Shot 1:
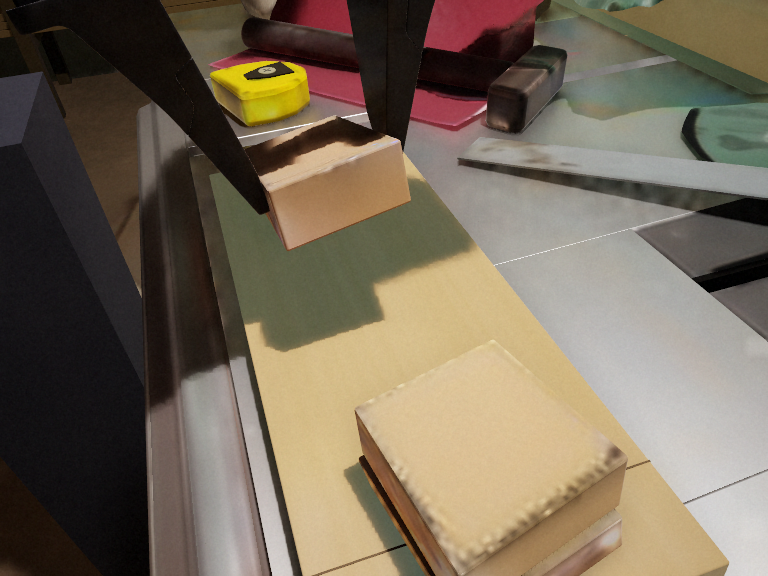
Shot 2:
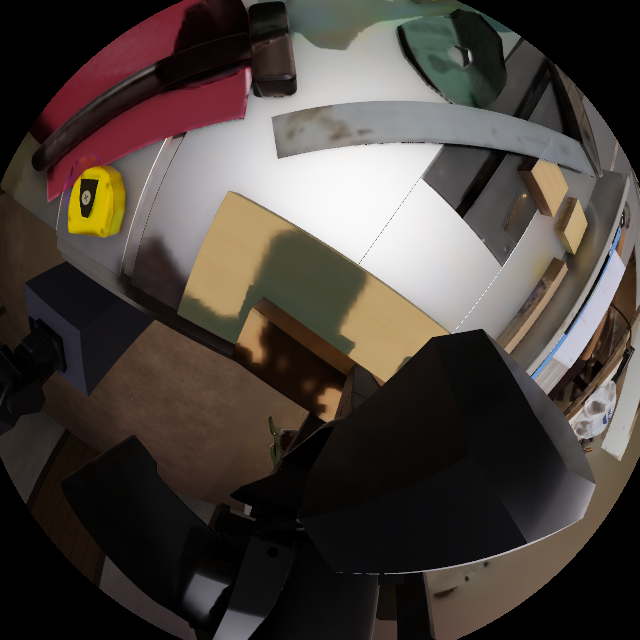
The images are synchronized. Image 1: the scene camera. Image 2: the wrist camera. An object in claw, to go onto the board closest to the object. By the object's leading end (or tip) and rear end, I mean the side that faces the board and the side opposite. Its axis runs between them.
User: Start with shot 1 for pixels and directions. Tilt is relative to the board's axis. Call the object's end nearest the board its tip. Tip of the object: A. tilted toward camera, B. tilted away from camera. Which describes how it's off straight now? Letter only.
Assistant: A
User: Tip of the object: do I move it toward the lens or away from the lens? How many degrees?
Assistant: Away from the lens, 16°
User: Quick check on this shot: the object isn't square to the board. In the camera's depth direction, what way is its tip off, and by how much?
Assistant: Toward the camera, 16°
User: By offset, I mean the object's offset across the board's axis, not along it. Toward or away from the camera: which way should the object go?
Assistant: Toward the camera
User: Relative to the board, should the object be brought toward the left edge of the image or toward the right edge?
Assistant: It should be brought toward the right edge.
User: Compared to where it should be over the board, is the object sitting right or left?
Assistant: left
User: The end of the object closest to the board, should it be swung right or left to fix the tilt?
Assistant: It should be swung left.
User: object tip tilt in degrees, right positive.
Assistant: 13
